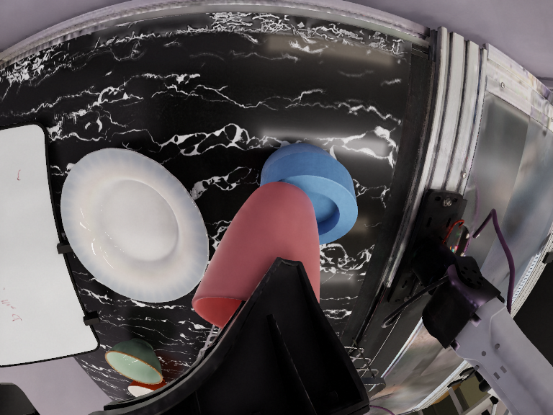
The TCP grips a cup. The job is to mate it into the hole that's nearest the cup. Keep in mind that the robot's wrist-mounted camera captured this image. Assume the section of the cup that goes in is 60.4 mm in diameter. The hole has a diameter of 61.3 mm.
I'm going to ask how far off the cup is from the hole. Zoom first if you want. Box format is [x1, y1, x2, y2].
[140, 110, 330, 300]
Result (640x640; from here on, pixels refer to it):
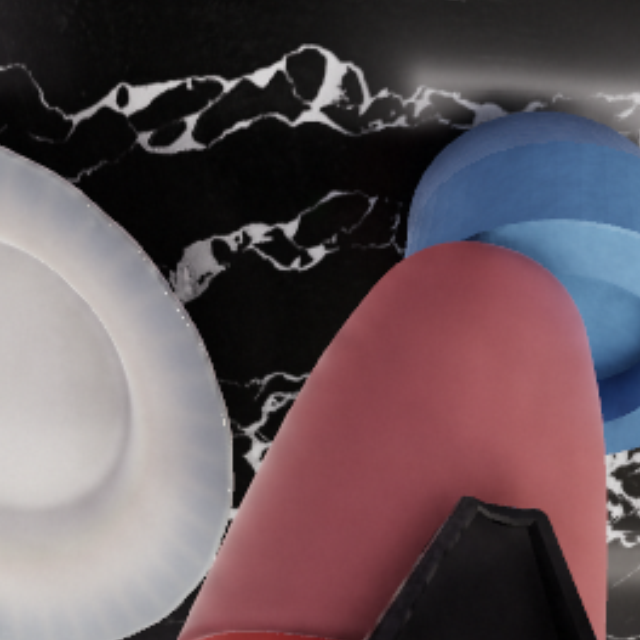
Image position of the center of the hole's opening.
[560, 358]
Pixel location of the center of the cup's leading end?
[479, 316]
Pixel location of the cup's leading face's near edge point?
[481, 238]
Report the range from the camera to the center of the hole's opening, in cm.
22.6 cm
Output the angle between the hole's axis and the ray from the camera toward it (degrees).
48°
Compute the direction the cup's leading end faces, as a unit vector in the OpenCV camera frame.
[0.18, -0.70, 0.69]
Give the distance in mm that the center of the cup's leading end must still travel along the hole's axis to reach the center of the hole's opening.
1.9 mm
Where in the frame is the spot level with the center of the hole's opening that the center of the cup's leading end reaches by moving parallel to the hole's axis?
[480, 310]
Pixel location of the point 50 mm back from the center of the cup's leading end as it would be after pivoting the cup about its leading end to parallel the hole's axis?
[459, 479]
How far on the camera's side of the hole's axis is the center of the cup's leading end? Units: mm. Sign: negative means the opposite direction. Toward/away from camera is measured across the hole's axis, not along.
16.1
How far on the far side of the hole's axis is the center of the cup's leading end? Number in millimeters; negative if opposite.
-16.1
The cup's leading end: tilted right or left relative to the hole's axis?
Right
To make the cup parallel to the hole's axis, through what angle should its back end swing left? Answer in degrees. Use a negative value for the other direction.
-5
